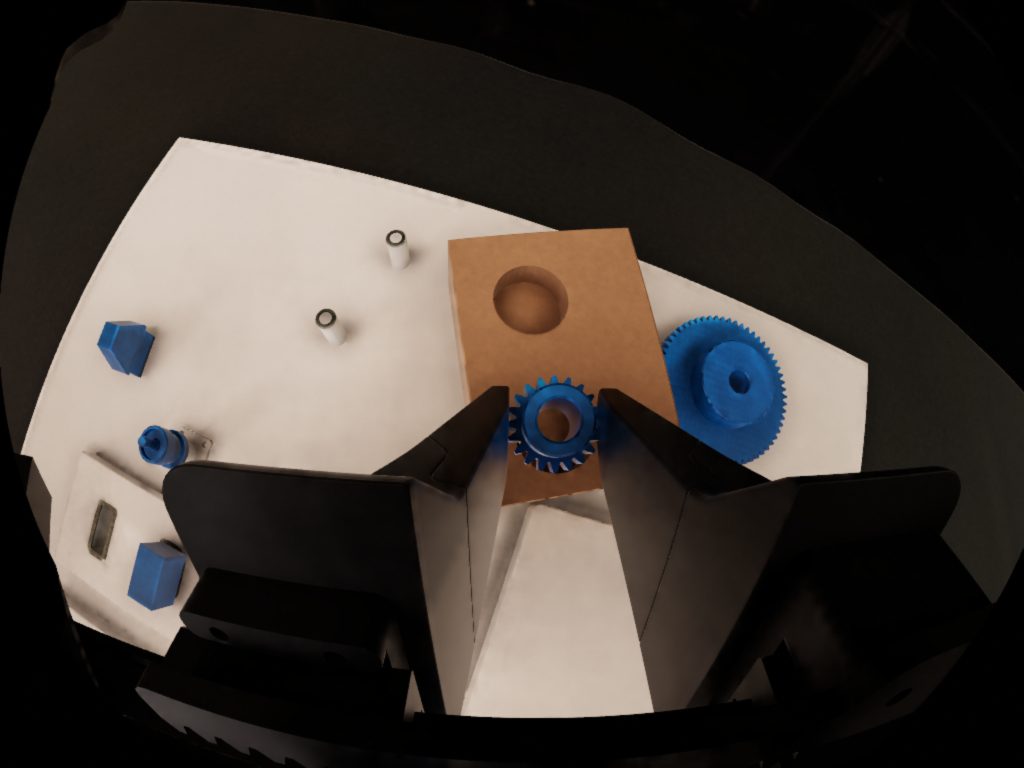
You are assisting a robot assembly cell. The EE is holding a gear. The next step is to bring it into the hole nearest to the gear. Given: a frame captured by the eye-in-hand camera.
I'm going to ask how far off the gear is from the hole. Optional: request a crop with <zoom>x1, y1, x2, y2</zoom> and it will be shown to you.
<zoom>440, 320, 640, 520</zoom>
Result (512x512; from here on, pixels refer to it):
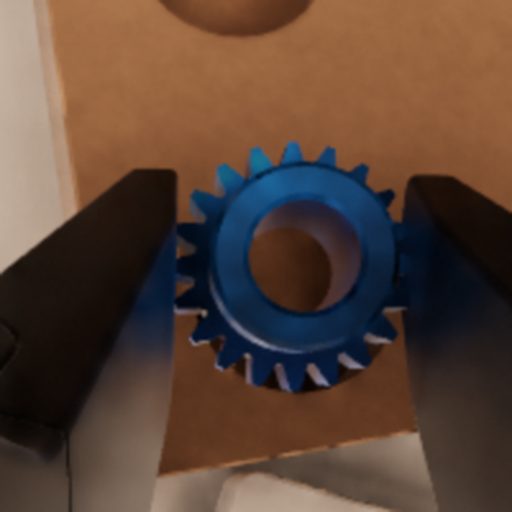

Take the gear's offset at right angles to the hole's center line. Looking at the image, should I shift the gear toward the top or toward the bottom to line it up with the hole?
Shift it toward the top of the image.

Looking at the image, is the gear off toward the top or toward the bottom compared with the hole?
It's off toward the bottom of the image.

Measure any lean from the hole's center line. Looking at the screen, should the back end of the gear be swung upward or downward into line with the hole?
upward

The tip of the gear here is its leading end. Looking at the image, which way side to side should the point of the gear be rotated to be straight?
Left
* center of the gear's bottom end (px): (284, 274)
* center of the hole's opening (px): (297, 287)
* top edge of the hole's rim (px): (295, 184)
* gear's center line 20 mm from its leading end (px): (305, 255)
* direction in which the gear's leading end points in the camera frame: [0.00, 0.16, 0.99]

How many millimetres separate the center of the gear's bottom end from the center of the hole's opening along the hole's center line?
Unclear when looking along the axis: probably 17 to 33 mm. A look from the side would help.
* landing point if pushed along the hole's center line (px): (245, 309)
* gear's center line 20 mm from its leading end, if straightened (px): (331, 231)
